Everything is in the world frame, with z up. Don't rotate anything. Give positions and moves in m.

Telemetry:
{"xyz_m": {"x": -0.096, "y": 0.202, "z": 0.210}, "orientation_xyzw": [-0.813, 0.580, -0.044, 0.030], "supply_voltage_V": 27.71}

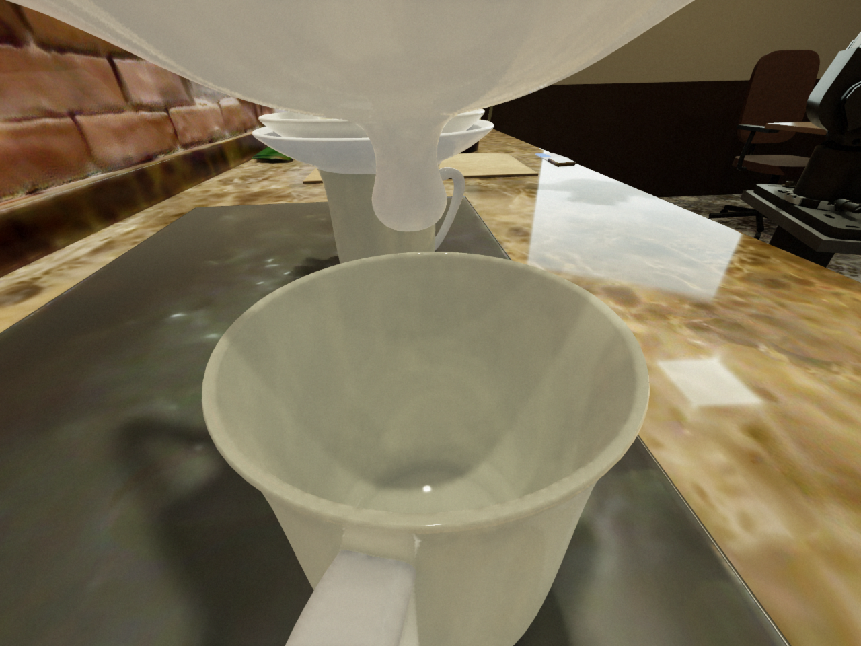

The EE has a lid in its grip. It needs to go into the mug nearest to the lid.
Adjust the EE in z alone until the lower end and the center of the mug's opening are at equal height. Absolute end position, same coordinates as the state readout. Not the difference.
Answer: {"x": -0.096, "y": 0.202, "z": 0.190}

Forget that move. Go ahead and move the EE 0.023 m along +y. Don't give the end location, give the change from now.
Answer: {"x": 0.000, "y": 0.023, "z": 0.000}
